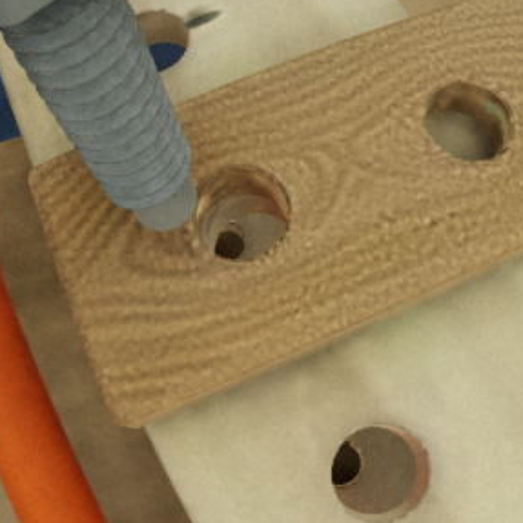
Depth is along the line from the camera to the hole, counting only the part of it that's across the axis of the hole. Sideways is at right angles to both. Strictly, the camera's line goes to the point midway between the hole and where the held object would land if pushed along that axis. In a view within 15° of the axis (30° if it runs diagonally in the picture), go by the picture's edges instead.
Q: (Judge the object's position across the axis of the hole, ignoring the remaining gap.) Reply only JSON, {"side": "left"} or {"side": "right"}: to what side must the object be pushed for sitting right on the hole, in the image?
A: {"side": "right"}

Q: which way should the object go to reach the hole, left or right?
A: right

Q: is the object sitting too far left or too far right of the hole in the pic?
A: too far left

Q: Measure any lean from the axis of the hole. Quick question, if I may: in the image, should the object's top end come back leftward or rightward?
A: It should come back 2.1° rightward.

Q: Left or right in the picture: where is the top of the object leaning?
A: Left

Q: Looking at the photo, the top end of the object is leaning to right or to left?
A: left

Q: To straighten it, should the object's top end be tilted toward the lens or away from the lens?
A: Toward the lens, 9.7 degrees.

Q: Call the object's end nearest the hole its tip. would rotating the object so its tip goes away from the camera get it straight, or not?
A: yes

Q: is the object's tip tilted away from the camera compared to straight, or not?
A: no
